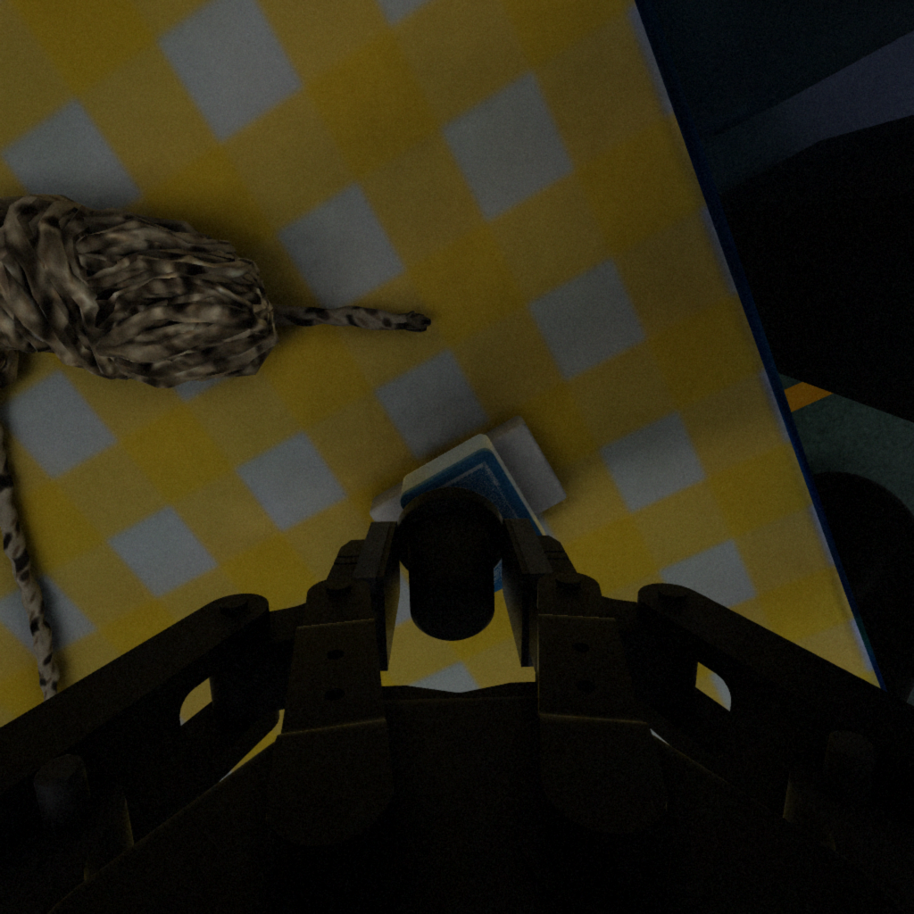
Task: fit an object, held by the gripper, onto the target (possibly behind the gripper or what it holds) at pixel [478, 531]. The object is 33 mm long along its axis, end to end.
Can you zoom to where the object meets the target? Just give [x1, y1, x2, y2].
[210, 340, 610, 740]
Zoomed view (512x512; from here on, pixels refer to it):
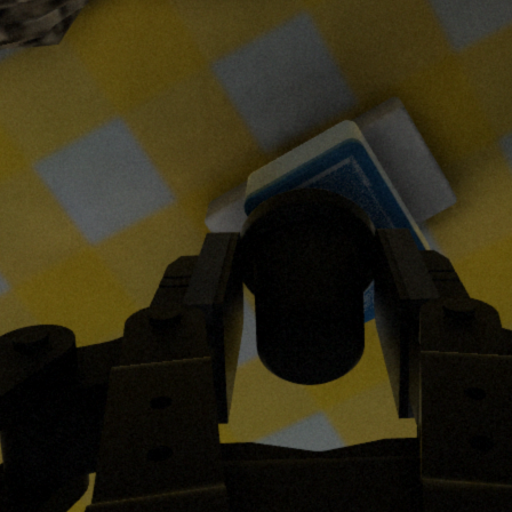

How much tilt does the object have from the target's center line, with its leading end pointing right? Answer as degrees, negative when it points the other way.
1

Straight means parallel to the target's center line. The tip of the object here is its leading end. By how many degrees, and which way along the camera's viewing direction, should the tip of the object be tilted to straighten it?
10° away from the camera

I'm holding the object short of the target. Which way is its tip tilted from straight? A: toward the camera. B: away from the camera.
A

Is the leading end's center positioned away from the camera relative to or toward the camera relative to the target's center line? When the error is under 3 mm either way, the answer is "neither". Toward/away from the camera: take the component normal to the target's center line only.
toward

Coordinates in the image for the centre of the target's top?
(344, 245)

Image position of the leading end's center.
(308, 243)

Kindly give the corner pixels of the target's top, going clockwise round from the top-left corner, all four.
(237, 205), (357, 137), (446, 282), (332, 342)

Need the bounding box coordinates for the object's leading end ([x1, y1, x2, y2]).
[238, 185, 376, 295]

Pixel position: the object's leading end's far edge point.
(314, 295)

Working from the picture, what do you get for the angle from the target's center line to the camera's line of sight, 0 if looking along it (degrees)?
28°

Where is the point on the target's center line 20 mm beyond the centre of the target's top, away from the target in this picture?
(351, 289)

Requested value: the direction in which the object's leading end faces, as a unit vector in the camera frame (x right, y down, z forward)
[-0.03, -0.50, 0.86]

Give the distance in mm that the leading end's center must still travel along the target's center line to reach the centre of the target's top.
4.5 mm

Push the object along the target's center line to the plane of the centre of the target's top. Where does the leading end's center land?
(307, 234)

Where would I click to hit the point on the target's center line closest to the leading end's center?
(346, 254)
